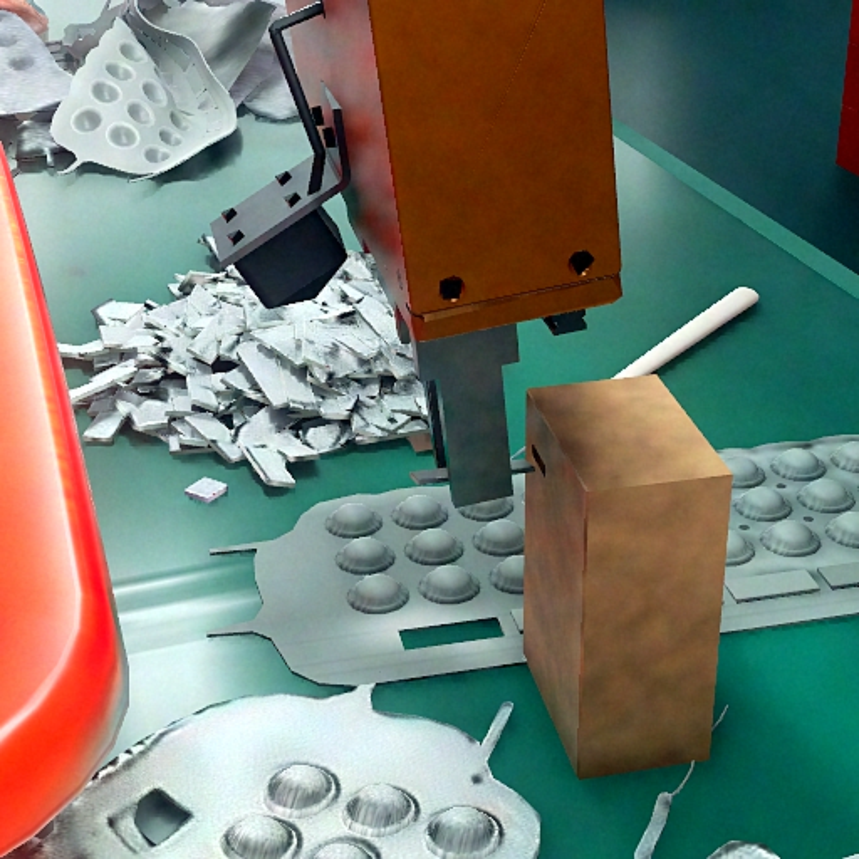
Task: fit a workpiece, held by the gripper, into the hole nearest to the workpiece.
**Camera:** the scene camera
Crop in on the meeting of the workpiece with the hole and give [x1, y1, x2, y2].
[430, 350, 620, 540]
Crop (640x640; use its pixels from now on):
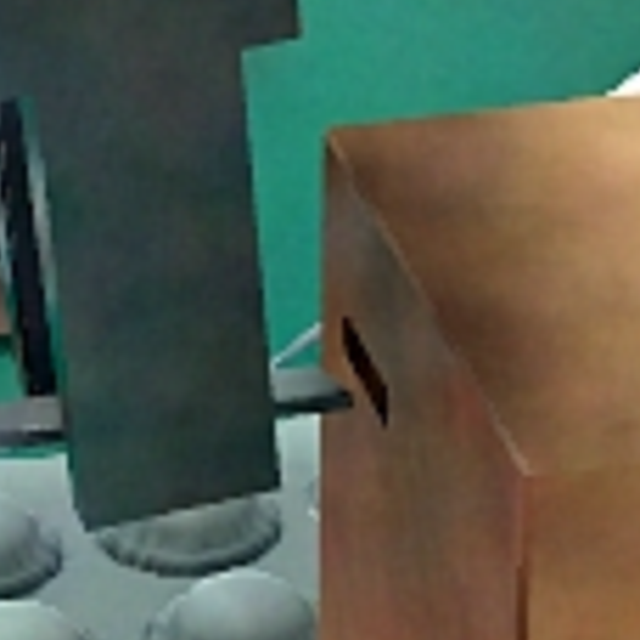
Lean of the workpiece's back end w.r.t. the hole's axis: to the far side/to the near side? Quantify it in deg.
1° to the near side
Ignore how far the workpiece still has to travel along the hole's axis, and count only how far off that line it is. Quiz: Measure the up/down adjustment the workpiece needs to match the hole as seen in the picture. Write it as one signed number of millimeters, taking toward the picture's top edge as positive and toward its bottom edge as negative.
+1.0 mm
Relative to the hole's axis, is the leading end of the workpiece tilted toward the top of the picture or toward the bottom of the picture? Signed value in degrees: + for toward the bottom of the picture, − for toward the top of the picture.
0
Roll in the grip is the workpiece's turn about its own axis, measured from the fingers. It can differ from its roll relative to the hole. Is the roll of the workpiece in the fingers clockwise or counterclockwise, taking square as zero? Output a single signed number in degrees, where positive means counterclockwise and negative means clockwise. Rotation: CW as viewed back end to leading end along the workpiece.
17
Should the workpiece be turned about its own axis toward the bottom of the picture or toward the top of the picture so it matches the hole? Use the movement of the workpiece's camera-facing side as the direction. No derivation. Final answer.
Down
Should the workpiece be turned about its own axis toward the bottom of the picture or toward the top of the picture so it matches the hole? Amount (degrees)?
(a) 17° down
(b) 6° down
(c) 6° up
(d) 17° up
a
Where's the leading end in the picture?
(334, 386)
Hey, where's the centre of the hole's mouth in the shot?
(365, 370)
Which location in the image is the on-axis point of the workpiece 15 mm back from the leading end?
(154, 407)
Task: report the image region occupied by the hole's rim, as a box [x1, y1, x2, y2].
[344, 311, 388, 431]
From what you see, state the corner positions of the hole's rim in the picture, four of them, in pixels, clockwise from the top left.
(344, 311), (388, 390), (387, 431), (344, 351)
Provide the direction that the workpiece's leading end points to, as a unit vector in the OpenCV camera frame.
[0.98, -0.11, 0.18]
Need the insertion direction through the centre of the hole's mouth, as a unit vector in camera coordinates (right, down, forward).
[0.98, -0.11, 0.17]
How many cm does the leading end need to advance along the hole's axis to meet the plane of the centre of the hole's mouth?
0.26 cm
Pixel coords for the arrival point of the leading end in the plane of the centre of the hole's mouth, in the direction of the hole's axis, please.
(366, 383)
